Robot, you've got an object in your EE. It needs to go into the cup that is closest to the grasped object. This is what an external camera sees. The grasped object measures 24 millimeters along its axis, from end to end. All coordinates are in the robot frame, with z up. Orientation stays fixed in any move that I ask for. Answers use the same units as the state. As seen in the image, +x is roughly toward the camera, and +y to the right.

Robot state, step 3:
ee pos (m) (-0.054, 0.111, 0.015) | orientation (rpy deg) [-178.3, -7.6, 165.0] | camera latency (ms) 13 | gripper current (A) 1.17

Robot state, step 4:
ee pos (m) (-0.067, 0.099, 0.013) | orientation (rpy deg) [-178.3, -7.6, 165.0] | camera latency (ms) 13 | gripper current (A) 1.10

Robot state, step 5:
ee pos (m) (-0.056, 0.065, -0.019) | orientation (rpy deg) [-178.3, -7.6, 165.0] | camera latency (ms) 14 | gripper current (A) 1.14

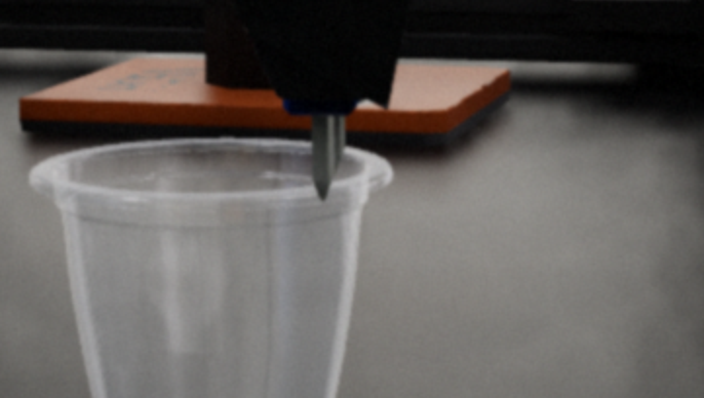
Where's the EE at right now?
(-0.056, 0.065, -0.019)

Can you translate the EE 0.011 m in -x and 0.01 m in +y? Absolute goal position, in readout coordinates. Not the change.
(-0.067, 0.075, -0.019)
